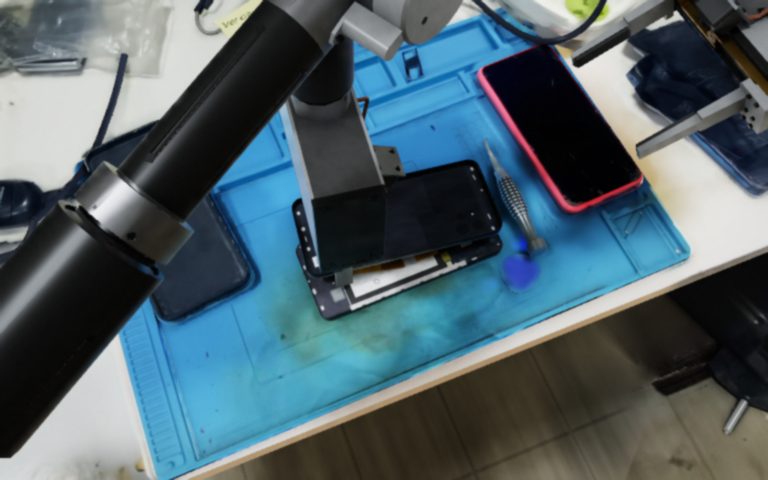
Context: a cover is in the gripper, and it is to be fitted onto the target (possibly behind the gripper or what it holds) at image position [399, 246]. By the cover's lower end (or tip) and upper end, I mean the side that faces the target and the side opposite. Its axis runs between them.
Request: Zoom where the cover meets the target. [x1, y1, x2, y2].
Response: [220, 20, 610, 410]
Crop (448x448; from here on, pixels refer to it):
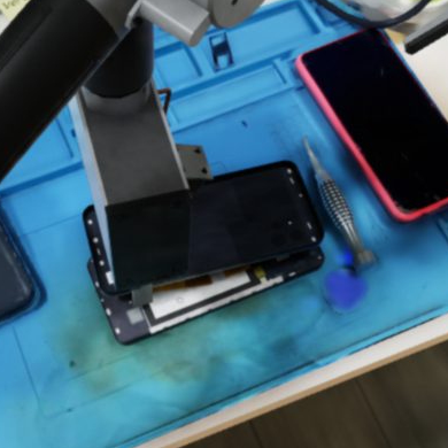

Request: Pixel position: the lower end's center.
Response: [202, 230]

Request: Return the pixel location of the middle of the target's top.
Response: [205, 260]

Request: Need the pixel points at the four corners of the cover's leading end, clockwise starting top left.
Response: [85, 215], [290, 167], [322, 244], [105, 298]

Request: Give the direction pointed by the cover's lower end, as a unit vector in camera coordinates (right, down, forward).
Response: [0.01, 0.50, 0.87]

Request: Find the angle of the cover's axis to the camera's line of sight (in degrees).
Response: 31°

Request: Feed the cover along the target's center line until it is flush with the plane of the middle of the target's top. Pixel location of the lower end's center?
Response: [202, 236]

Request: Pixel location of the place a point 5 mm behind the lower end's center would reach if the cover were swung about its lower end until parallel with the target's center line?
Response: [202, 226]

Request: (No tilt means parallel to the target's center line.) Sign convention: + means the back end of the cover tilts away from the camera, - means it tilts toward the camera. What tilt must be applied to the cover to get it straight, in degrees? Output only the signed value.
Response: -4

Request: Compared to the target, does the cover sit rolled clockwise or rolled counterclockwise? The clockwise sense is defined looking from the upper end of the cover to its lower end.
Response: Clockwise

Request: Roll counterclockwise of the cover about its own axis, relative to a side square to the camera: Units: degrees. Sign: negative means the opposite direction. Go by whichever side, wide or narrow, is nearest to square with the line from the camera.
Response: 16

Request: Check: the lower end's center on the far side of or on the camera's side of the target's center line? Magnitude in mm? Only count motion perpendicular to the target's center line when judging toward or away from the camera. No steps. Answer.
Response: Far side, 20.2 mm

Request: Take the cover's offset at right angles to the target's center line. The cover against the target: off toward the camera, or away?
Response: away

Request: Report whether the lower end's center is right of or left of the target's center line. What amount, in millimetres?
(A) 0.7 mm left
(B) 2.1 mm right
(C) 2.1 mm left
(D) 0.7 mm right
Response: C

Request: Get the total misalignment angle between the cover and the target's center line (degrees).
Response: 4°
